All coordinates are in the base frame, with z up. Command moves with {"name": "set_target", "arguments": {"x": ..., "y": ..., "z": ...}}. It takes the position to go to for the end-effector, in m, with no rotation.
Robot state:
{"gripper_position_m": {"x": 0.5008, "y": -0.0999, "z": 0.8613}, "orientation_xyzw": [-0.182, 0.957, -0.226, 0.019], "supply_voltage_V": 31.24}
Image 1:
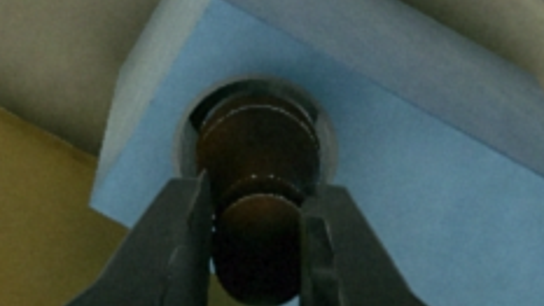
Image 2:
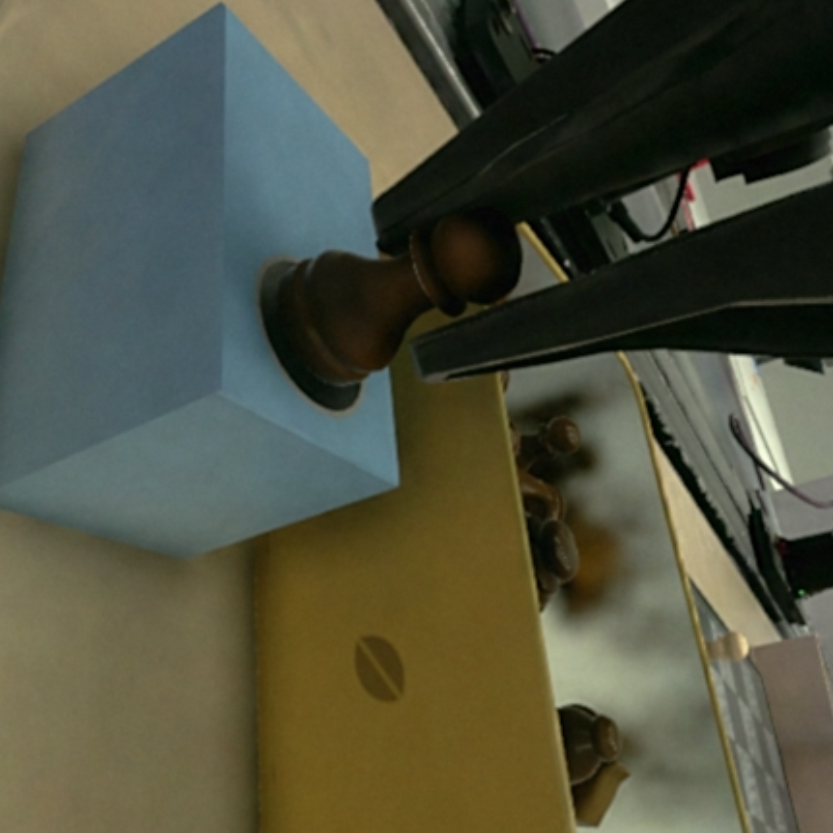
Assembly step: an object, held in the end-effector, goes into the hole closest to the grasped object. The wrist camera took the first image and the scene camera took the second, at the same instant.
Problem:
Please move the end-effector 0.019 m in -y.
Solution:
{"name": "set_target", "arguments": {"x": 0.5008, "y": -0.1189, "z": 0.8613}}
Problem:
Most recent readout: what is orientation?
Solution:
[-0.182, 0.957, -0.226, 0.019]
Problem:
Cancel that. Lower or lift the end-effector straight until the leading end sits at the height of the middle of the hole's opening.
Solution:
{"name": "set_target", "arguments": {"x": 0.5008, "y": -0.0999, "z": 0.8596}}
